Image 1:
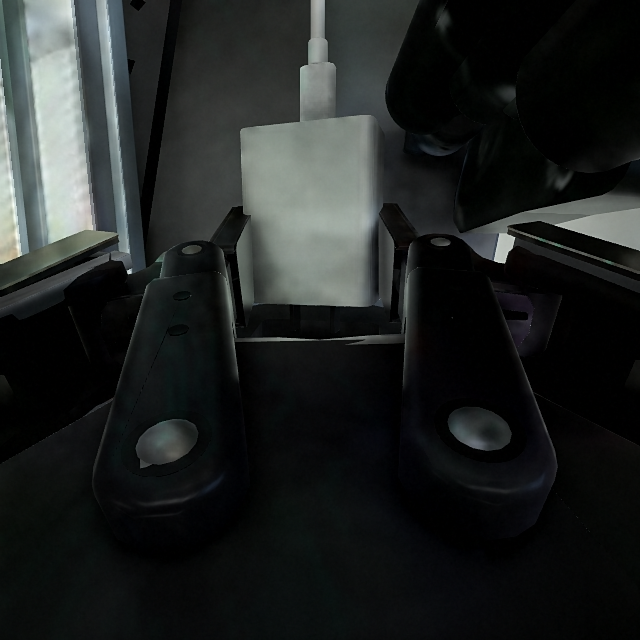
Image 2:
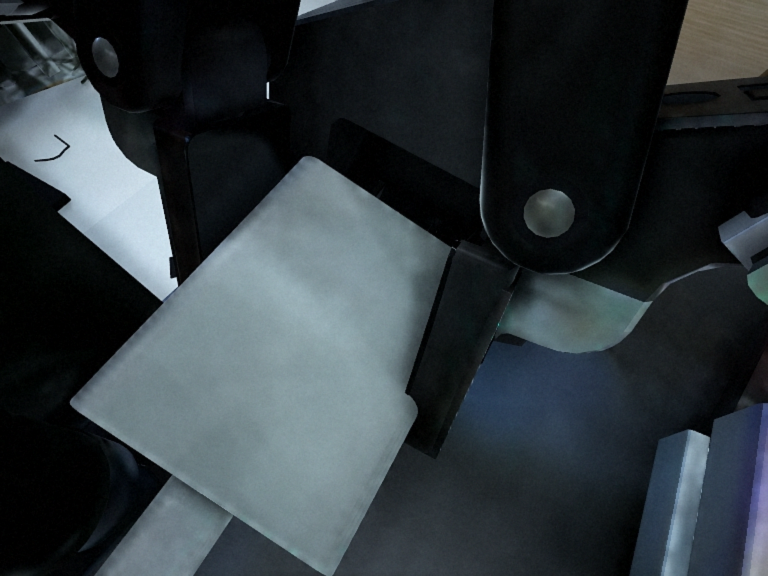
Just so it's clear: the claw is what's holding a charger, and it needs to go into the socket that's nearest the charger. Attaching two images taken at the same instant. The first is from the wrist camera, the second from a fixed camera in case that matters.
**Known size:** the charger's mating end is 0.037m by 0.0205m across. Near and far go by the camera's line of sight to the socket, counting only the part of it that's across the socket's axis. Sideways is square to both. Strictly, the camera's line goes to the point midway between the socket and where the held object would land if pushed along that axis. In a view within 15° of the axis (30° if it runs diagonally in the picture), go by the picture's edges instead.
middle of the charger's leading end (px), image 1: x=315, y=330
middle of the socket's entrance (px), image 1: x=316, y=333
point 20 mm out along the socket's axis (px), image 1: x=315, y=268
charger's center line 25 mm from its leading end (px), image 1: x=314, y=246
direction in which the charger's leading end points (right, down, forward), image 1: [0.01, 0.99, 0.16]
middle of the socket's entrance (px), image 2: x=407, y=206
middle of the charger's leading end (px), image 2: x=407, y=208
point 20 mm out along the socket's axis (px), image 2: x=352, y=267
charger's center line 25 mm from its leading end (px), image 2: x=335, y=309
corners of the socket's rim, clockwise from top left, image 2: x=332, y=111, x=522, y=211, x=474, y=289, x=320, y=201
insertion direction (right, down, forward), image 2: [0.49, -0.62, 0.62]
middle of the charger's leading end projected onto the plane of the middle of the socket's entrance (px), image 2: x=409, y=205
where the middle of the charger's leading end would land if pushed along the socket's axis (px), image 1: x=315, y=333
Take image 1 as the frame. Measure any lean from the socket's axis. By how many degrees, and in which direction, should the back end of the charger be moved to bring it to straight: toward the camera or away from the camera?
12°, toward the camera
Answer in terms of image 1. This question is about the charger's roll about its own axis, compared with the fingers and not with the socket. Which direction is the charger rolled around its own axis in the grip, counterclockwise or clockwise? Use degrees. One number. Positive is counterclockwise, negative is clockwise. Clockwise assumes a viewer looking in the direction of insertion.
-18
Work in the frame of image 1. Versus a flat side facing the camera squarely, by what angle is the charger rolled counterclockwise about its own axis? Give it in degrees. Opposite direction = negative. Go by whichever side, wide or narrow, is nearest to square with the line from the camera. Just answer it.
-18
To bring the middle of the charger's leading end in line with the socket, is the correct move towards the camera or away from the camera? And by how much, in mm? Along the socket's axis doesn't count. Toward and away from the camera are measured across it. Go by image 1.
0 mm
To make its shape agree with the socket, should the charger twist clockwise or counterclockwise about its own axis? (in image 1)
counterclockwise
